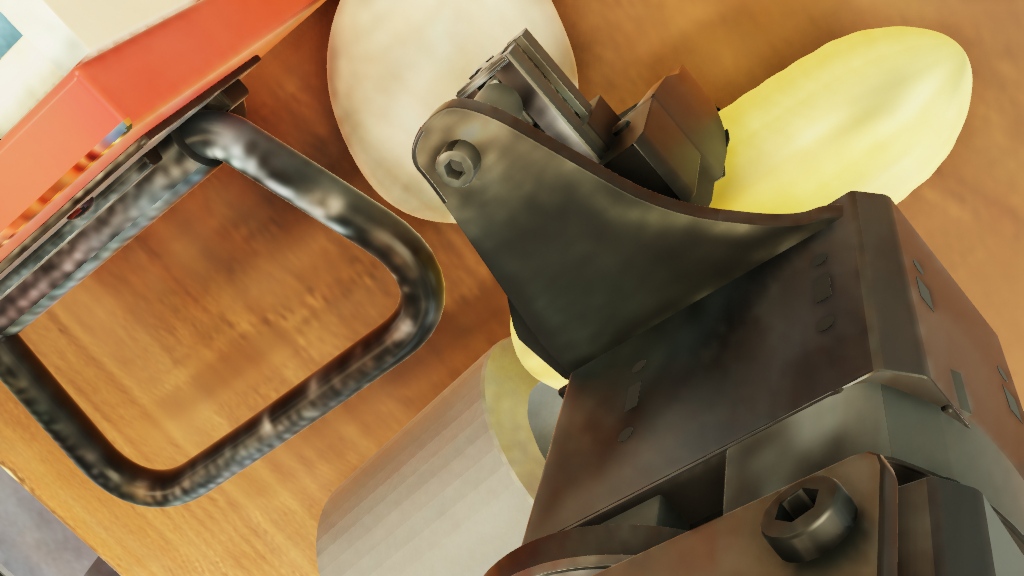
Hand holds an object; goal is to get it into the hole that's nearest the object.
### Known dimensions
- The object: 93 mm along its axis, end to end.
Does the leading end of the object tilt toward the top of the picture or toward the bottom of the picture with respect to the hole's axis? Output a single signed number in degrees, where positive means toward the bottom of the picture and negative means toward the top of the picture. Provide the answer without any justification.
-5
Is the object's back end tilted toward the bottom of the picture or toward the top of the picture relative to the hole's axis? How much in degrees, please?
down, 5°
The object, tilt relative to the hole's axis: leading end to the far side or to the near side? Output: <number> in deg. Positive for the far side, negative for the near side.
0
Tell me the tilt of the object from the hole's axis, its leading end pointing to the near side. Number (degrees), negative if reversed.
0
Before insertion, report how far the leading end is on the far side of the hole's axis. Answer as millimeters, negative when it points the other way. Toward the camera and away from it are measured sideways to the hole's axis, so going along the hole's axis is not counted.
-0.5
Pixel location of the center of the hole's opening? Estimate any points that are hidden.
(590, 446)
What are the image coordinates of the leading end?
(527, 359)
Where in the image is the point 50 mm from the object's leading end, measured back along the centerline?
(734, 211)
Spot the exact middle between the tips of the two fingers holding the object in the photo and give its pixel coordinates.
(715, 192)
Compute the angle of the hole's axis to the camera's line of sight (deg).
60°
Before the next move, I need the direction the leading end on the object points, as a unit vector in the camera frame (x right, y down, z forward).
[-0.70, 0.54, 0.47]
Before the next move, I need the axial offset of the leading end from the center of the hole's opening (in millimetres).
1.8 mm
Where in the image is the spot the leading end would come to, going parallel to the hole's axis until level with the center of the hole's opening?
(521, 365)
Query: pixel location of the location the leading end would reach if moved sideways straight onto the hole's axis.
(596, 441)
